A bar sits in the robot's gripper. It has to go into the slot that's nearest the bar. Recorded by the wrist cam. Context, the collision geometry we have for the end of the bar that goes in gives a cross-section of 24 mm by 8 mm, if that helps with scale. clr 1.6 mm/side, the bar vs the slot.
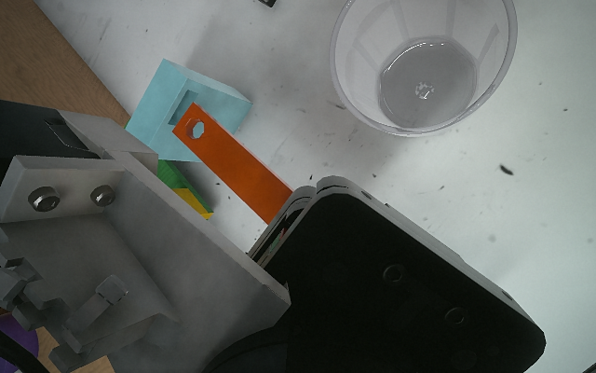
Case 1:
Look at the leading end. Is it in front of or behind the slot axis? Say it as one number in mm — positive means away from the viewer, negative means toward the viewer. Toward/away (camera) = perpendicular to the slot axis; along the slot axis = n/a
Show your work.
Leading end at [185, 118], slot at [183, 108]
Gap along the axis ≈ 10.8 mm
Pushed straight in, it lands at [175, 108]
Its miss has a component of 5.5 px toward the viewer
Scale that way ≈ 1.01 px/mm
Offset = 5.5 / 1.01 = 5.4 mm
=> -5.4
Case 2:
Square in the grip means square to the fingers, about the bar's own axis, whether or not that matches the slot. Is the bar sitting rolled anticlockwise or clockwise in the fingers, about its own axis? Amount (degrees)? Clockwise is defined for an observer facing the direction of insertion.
clockwise, 7 degrees
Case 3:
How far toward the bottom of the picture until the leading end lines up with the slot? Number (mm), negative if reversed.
-3.6
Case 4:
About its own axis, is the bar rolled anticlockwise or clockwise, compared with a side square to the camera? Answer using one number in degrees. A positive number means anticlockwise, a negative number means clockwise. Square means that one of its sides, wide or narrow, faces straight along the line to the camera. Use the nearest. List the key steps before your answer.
Across its leading end, its midline runs from [175, 132] to [196, 103]
Square to the camera, that would run from [172, 131] to [198, 105]
So it's rolled about 13° anticlockwise
=> 13
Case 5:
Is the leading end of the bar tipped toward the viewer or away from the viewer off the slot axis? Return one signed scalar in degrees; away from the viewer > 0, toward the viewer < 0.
1
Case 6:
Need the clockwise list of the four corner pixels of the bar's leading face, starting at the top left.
[192, 101], [200, 105], [179, 134], [171, 131]
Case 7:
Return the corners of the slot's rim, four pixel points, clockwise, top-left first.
[187, 89], [198, 93], [179, 126], [167, 124]
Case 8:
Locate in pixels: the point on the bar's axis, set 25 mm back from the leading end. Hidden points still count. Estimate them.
[210, 141]
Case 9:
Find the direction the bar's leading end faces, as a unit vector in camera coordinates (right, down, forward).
[-0.71, -0.63, 0.30]
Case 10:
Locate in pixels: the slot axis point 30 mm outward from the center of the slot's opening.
[212, 134]
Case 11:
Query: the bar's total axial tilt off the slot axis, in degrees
1 degree
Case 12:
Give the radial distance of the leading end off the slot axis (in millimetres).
6.5 mm
